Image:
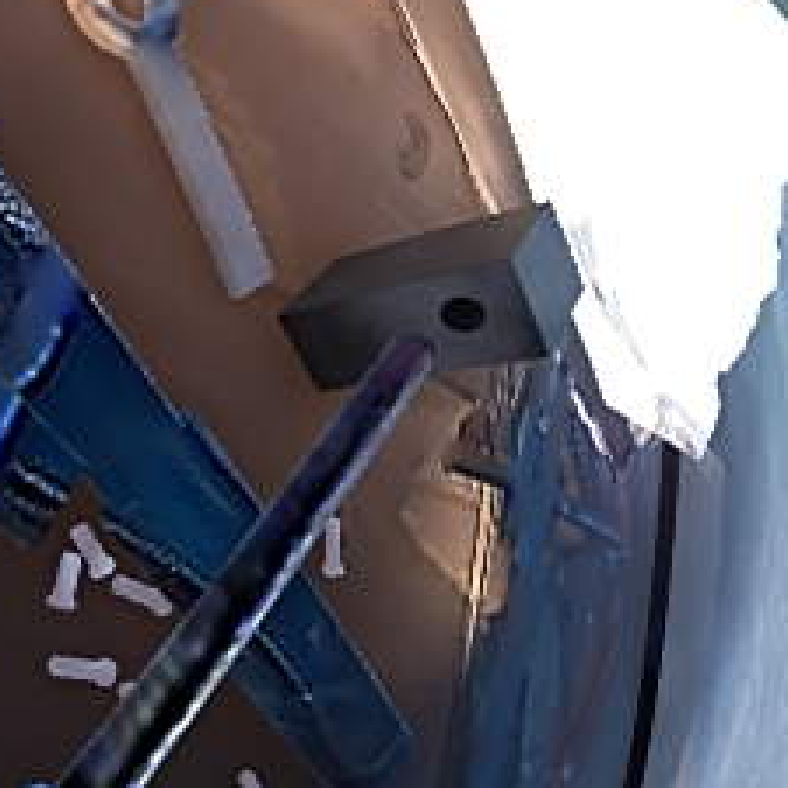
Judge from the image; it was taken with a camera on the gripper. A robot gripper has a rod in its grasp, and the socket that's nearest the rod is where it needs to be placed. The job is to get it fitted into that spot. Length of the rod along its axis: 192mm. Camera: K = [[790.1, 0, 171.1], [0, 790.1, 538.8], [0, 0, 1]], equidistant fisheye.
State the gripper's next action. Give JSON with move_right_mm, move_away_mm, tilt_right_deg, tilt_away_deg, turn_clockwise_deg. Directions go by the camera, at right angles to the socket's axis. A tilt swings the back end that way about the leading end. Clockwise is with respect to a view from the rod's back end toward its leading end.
{"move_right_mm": 3.7, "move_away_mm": 2.8, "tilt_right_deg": -2, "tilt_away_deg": 3, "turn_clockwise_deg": 0}
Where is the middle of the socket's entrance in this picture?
(463, 314)
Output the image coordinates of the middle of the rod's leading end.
(412, 348)
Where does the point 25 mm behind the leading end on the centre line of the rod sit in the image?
(356, 433)
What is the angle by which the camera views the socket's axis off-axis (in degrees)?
37
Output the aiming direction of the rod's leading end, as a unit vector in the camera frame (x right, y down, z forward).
[0.54, -0.67, 0.51]
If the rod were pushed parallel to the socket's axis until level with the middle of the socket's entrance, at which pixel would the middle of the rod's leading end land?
(454, 293)
